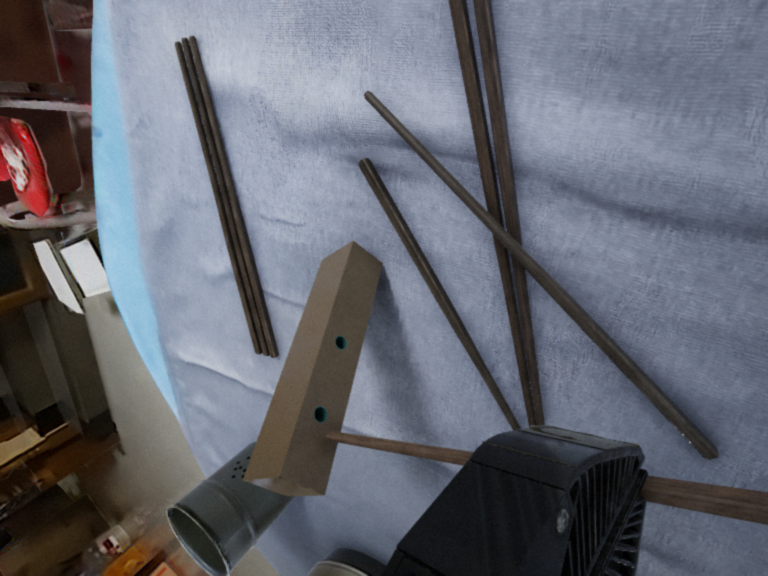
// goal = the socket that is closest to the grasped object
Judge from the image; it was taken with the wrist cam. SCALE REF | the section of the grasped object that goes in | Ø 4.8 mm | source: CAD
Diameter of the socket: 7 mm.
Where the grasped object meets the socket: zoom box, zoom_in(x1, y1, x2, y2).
zoom_in(270, 370, 380, 480)
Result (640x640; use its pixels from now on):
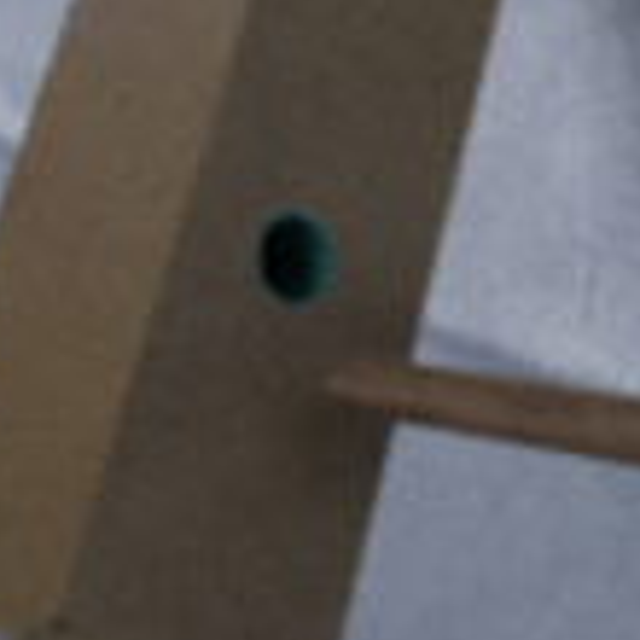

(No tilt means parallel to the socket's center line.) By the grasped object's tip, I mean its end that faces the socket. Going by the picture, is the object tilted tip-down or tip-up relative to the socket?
tip-up

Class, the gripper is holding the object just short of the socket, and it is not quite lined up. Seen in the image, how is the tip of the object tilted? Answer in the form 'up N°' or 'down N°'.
up 13°

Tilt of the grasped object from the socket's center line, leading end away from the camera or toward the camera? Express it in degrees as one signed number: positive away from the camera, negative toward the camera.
-5

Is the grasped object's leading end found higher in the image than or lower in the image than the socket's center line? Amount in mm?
lower, 10.3 mm

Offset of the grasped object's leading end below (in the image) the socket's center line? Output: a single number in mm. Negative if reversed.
+10.3
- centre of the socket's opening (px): (294,258)
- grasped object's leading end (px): (338,381)
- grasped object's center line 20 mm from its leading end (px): (517,411)
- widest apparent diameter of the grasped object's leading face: 60 px
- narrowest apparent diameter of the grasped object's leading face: 40 px
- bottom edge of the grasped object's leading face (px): (338,410)
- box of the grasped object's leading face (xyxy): [317, 352, 359, 411]
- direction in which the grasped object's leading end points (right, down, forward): [-0.77, 0.10, 0.63]
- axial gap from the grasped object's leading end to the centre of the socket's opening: 3.9 mm
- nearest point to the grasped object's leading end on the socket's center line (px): (322,252)
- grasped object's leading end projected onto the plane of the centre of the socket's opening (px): (310,386)
